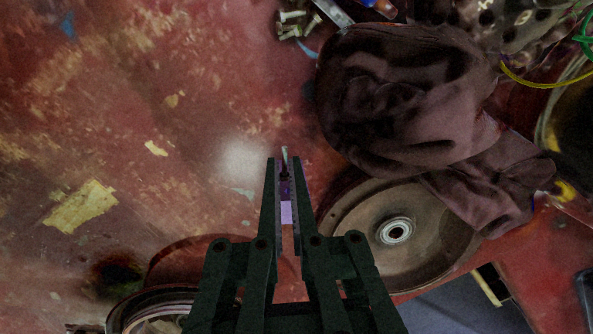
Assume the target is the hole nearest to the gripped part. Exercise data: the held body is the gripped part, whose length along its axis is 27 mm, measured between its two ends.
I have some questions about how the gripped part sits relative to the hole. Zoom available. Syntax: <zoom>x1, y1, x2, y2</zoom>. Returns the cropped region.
<zoom>240, 120, 350, 230</zoom>
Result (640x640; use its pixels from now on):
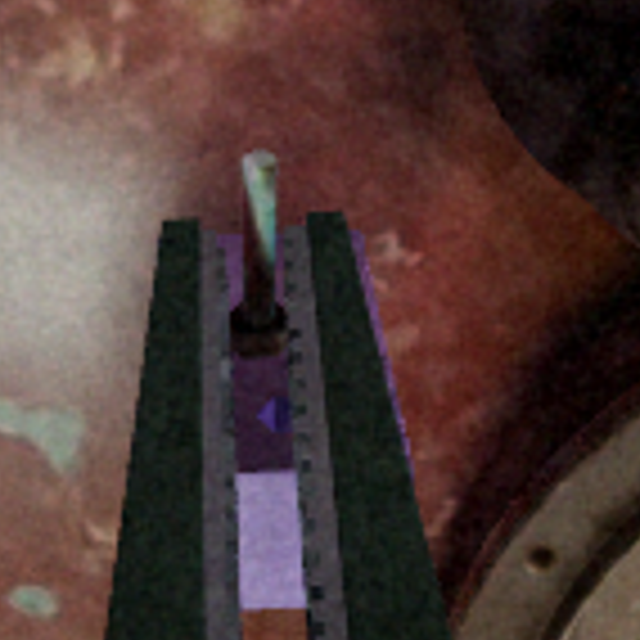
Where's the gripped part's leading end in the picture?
(258, 341)
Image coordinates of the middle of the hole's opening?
(294, 414)
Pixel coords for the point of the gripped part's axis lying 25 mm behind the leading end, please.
(253, 172)
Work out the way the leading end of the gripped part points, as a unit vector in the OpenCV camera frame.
[0.00, 0.84, 0.55]
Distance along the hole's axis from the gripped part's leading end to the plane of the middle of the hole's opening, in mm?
15 mm
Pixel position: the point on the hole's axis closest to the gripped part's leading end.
(292, 318)
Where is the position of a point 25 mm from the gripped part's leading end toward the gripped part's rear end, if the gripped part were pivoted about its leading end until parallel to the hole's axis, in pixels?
(253, 164)
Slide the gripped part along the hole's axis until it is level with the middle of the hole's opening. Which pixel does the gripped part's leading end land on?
(261, 439)
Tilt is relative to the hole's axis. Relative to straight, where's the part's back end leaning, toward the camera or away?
It's leaning toward the camera.
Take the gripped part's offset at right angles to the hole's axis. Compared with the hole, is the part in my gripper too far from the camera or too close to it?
It's too close to the camera.
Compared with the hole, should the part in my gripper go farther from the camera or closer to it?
It should go farther from the camera.
